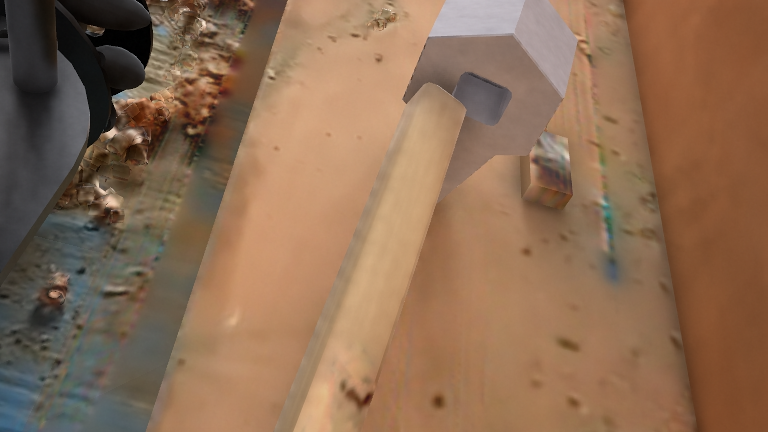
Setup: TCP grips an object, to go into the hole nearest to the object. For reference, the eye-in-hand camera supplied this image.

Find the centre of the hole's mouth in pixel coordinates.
x=479, y=99

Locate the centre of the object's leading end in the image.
x=436, y=105

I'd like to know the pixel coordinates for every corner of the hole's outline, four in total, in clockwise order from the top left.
x=463, y=68, x=515, y=91, x=494, y=128, x=445, y=106

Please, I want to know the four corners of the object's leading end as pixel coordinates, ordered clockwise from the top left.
x=430, y=77, x=468, y=105, x=442, y=132, x=405, y=105

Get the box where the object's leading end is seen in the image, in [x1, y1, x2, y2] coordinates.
[405, 77, 468, 132]

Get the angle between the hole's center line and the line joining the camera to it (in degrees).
37

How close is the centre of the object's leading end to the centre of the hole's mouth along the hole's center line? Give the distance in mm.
5.6 mm

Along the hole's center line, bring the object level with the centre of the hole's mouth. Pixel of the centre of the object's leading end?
x=440, y=97

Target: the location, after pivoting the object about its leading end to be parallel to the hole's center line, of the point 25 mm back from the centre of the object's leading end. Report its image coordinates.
x=419, y=146

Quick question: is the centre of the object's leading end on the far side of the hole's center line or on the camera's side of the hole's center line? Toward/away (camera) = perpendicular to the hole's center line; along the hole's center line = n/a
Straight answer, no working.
Far side

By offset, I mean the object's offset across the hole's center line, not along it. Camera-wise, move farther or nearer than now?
Nearer

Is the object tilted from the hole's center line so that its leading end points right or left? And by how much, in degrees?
2° left

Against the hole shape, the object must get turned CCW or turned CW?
CCW

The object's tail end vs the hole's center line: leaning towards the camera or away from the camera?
Towards

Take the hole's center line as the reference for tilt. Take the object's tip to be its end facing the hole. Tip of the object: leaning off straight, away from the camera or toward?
Away
